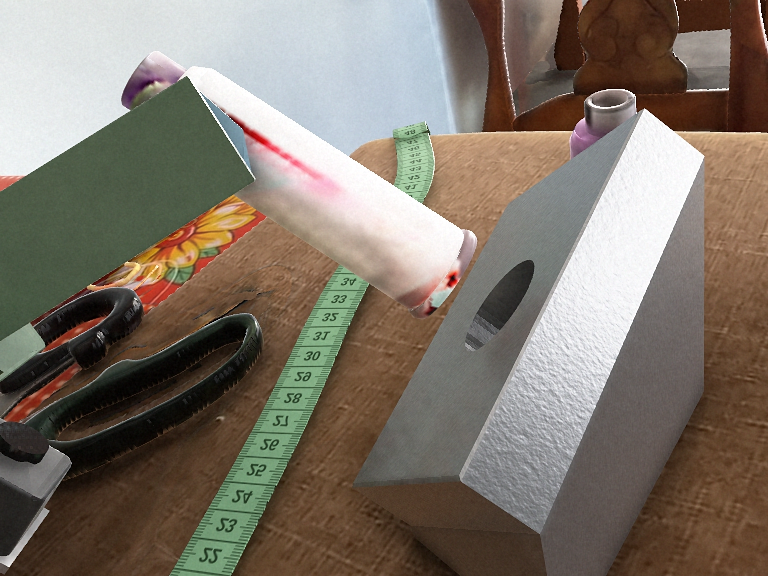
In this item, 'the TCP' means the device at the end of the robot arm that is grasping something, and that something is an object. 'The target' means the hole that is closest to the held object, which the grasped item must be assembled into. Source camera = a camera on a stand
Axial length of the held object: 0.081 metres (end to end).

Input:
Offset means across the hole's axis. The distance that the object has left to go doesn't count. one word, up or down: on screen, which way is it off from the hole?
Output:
down
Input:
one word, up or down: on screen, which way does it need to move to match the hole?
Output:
up
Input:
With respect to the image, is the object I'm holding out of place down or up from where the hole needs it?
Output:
down
